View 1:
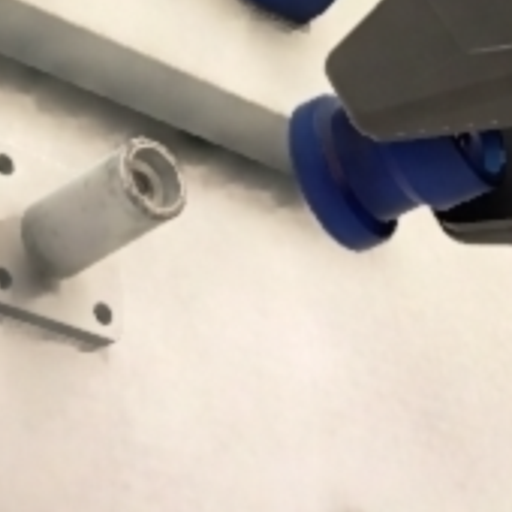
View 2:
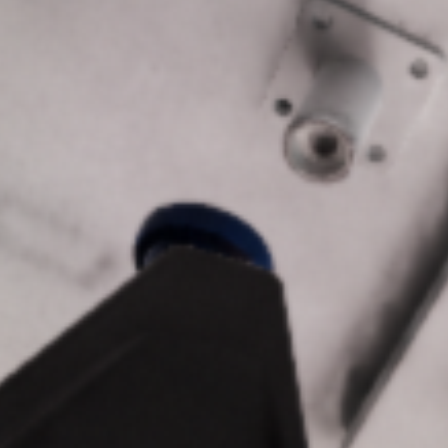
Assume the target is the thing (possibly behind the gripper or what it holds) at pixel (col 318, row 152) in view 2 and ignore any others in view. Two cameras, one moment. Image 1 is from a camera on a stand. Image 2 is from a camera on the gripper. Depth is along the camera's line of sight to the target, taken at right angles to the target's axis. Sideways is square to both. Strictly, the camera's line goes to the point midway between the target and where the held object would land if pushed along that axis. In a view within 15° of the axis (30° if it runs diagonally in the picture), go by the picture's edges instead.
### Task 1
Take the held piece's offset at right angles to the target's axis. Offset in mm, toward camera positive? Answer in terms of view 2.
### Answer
-5.9 mm
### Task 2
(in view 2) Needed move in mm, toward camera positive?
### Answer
5.9 mm
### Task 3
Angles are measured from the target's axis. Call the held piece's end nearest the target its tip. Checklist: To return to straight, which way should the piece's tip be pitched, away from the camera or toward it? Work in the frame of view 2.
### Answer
The tip should be pitched 15° away from the camera.
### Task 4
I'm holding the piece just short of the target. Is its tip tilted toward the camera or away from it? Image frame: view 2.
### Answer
Toward the camera.
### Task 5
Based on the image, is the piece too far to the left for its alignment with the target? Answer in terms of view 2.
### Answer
Yes
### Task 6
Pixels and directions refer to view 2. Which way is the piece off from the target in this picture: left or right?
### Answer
left
